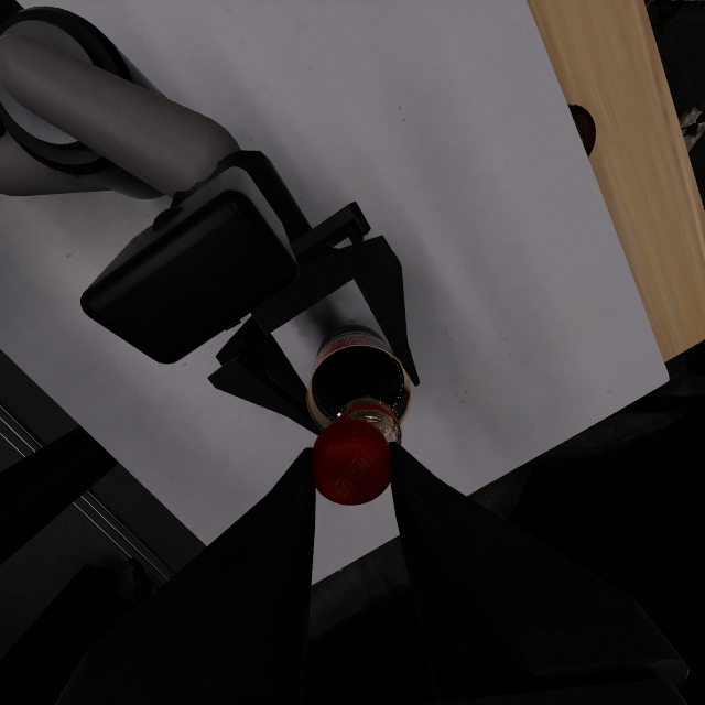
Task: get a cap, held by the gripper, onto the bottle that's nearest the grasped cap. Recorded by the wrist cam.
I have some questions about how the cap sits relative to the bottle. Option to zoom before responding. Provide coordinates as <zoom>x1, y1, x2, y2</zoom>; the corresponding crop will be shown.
<zoom>240, 340, 430, 530</zoom>
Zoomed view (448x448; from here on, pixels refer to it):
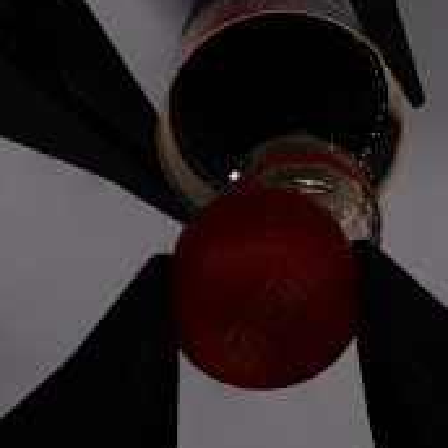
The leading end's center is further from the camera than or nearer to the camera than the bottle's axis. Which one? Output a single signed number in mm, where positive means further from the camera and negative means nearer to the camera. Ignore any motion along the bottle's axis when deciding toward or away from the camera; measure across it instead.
-3
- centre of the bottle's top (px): (307, 270)
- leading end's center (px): (262, 265)
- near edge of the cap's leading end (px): (251, 185)
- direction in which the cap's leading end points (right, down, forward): [-0.06, -0.29, 0.96]
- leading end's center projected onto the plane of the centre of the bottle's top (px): (261, 260)
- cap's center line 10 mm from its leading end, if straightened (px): (265, 303)
